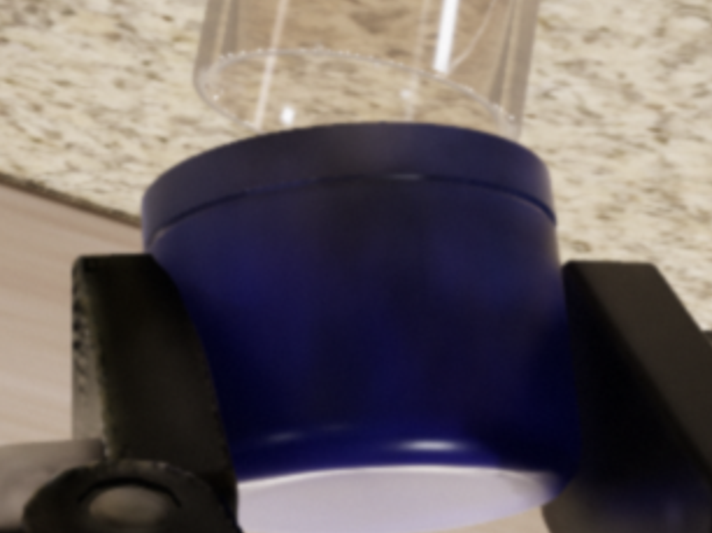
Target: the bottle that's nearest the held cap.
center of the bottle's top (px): (353, 108)
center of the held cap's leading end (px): (342, 193)
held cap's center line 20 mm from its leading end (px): (367, 456)
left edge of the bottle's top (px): (190, 79)
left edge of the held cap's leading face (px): (140, 203)
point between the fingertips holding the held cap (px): (345, 374)
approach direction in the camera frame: [0.22, -0.91, 0.34]
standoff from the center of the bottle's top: 6.9 mm
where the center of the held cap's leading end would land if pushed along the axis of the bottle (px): (357, 108)
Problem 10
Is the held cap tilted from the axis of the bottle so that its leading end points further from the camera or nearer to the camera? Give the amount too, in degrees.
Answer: further, 3°
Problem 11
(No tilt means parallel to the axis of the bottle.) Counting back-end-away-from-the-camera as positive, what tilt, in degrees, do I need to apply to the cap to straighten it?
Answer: 3 degrees
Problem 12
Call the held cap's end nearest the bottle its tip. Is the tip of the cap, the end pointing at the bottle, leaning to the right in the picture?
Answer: No
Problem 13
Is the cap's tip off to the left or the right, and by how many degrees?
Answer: The left, 14°
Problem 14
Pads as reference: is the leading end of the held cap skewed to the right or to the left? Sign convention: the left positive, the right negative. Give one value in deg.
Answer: +1
